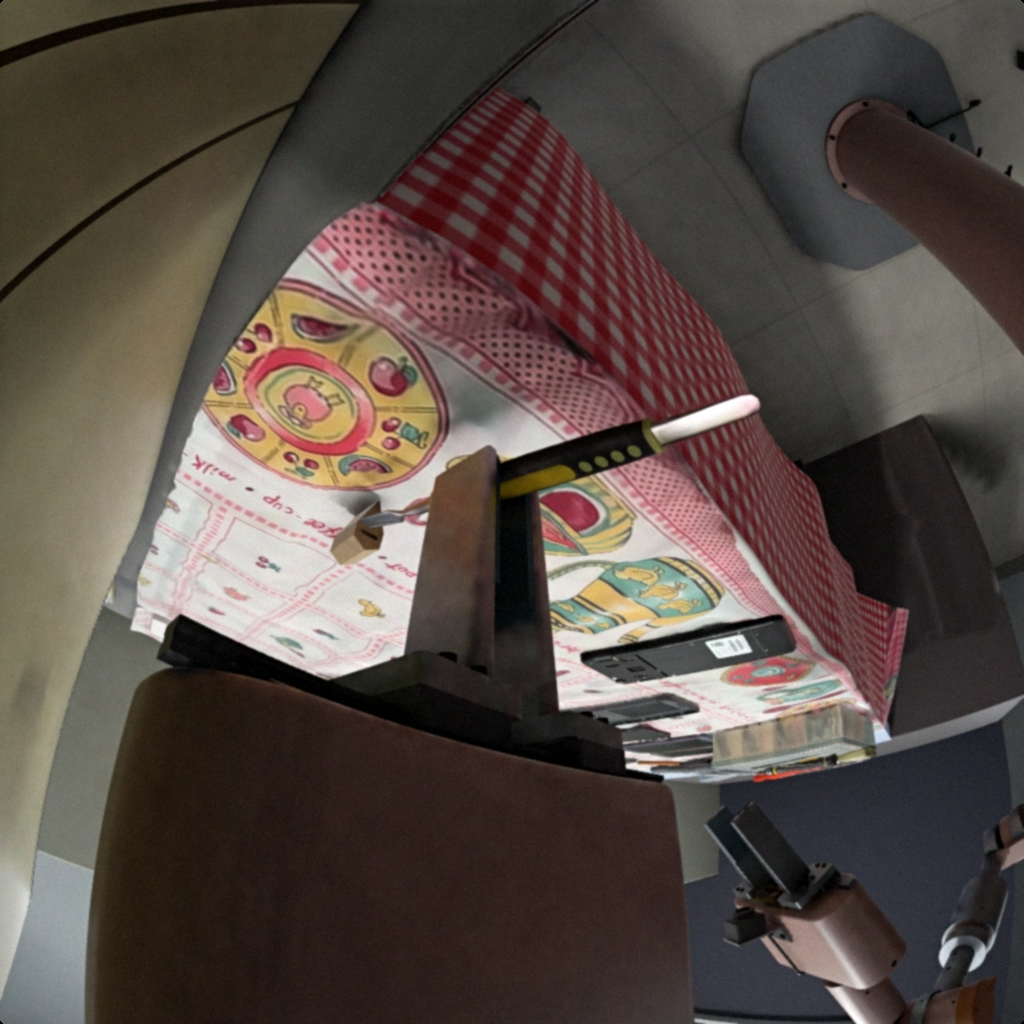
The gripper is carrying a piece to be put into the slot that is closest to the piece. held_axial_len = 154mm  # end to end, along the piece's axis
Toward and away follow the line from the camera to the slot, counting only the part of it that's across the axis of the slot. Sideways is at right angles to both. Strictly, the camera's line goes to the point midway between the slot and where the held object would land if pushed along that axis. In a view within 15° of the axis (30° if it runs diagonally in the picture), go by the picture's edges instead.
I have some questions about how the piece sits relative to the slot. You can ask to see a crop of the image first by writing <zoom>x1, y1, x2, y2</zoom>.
<zoom>310, 450, 410, 550</zoom>
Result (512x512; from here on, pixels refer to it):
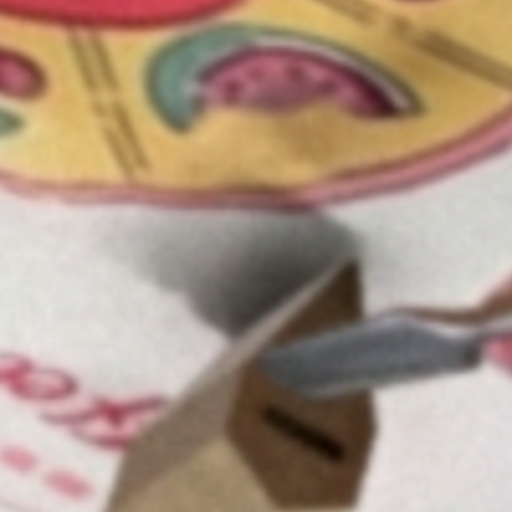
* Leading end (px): [275, 381]
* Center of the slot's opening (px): [303, 433]
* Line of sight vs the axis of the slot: 37 degrees
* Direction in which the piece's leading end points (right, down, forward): [-0.76, 0.20, 0.62]
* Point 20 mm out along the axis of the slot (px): [433, 350]
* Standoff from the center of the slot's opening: 5.0 mm
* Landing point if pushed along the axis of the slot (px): [245, 402]
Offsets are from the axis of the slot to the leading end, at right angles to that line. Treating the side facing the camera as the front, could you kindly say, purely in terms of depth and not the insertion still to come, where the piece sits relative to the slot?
In front of it
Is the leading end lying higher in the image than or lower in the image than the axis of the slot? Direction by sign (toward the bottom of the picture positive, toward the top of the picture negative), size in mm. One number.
-4.7
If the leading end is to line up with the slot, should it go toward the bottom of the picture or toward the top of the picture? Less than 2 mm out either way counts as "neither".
Down
